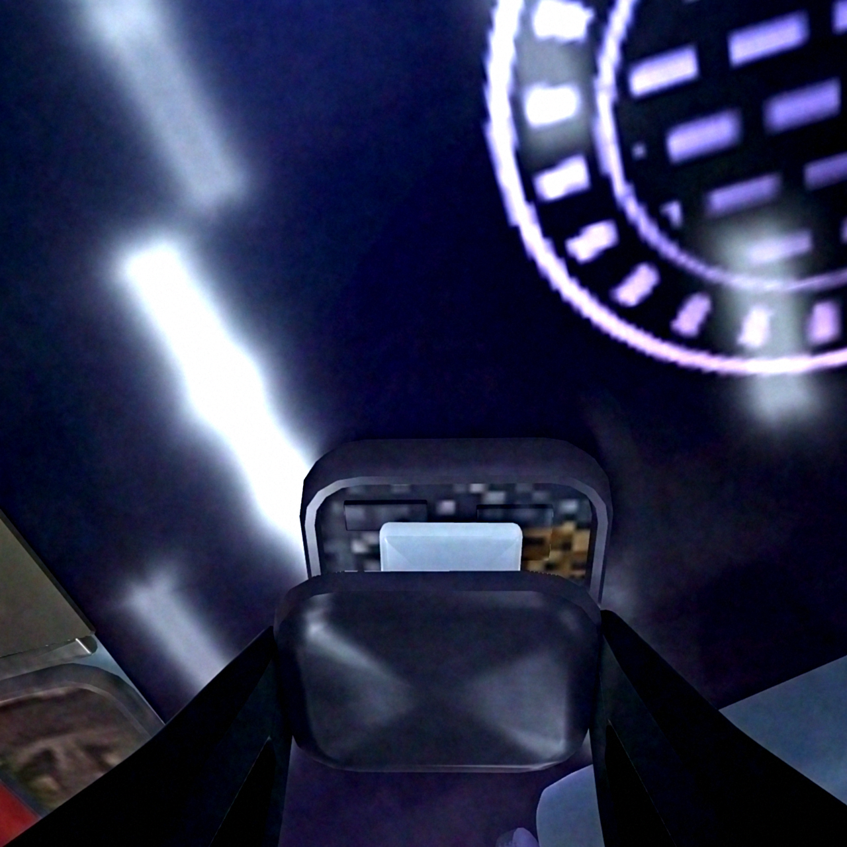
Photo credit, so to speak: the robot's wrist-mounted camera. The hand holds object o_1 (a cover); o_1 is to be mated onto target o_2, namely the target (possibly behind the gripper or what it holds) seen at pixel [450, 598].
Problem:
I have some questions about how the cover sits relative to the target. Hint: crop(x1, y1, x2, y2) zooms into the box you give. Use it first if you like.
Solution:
crop(270, 350, 750, 830)
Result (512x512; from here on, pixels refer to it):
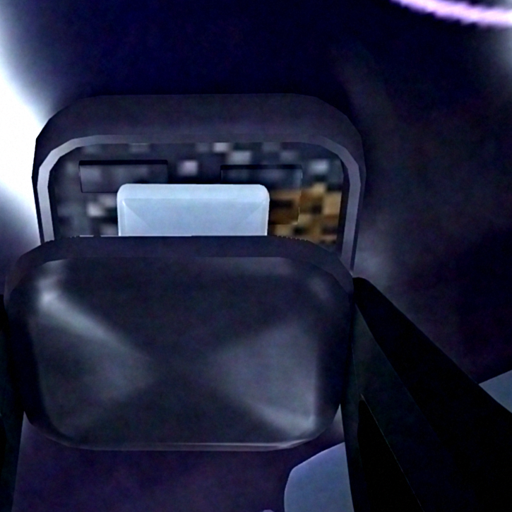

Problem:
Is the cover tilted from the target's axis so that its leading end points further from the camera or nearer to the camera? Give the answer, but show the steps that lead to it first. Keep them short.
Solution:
If it were straight, the cover would be seen about 50° from end-on
It's seen about 47° from end-on
Its tail end leans 50 - 47 = 3° nearer to the camera, so its leading end points further from the camera
Answer: Further

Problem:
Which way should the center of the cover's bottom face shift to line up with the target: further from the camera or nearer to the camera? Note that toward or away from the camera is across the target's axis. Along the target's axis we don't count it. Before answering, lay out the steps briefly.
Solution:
Leading end at (179, 341), target at (192, 265)
Gap along the axis ≈ 10.8 mm
Pushed straight on, it lands at (179, 278)
Its miss has a component of 13.2 px further from the camera
Scale that way ≈ 5.21 px/mm
Offset = 13.2 / 5.21 = 2.5 mm
Answer: Nearer

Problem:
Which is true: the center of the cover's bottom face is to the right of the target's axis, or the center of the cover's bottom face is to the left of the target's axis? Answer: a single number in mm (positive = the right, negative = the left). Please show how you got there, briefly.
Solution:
Leading end at (179, 341), target at (192, 265)
Gap along the axis ≈ 10.8 mm
Pushed straight on, it lands at (179, 278)
Its miss has a component of 13.1 px to the left
Scale that way ≈ 7.27 px/mm
Offset = 13.1 / 7.27 = 1.8 mm
Answer: -1.8

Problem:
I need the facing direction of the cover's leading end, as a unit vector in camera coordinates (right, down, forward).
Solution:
[0.02, -0.50, 0.87]

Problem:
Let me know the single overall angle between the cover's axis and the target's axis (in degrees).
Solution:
3 degrees
